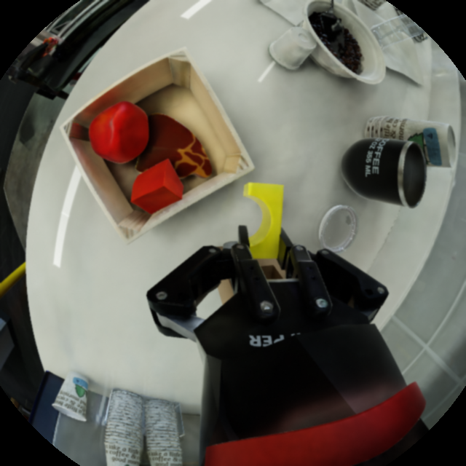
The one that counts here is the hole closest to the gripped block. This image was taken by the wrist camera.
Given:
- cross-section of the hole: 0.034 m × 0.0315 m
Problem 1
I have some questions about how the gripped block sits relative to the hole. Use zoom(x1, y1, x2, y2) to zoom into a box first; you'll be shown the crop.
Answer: zoom(170, 160, 330, 320)
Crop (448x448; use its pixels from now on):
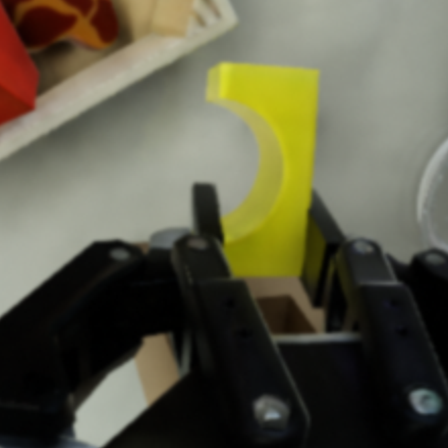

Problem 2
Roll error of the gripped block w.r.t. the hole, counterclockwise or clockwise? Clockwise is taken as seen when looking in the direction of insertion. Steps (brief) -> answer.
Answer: Across its leading end, its midline runs from (203, 262) to (296, 264)
Matched to the hole, that would run from (205, 264) to (293, 262)
So it's rolled about 11° clockwise
Answer: Clockwise

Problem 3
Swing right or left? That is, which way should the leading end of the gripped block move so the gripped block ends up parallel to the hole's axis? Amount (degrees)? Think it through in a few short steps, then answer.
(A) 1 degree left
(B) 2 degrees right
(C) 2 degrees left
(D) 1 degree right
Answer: Leading end at (250, 263)
50 mm back along its center line: (261, 106)
If it were straight, that would be at (265, 108)
The difference has a component of 4.5 px left
At about 3.28 px/mm, that's 4.5 / 3.28 = 1.4 mm
Its rear end leans asin(1.4 / 50) = 2° that way, so its leading end points right
Answer: C

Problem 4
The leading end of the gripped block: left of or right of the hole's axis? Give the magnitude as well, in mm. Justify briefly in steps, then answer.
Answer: Leading end at (250, 263), hole at (268, 321)
Gap along the axis ≈ 22.3 mm
Pushed straight in, it lands at (243, 322)
Its miss has a component of 24.1 px left
Scale that way ≈ 2.91 px/mm
Offset = 24.1 / 2.91 = 8.3 mm
Answer: 8.3 mm left

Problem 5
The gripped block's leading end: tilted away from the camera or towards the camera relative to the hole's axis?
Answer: Towards

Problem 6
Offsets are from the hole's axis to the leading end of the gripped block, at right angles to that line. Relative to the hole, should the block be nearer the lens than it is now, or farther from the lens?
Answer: Farther

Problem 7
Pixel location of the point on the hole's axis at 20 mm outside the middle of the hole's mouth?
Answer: (275, 269)

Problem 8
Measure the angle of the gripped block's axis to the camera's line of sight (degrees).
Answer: 75

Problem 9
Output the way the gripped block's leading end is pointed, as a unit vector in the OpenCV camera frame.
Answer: [-0.05, 0.99, 0.15]
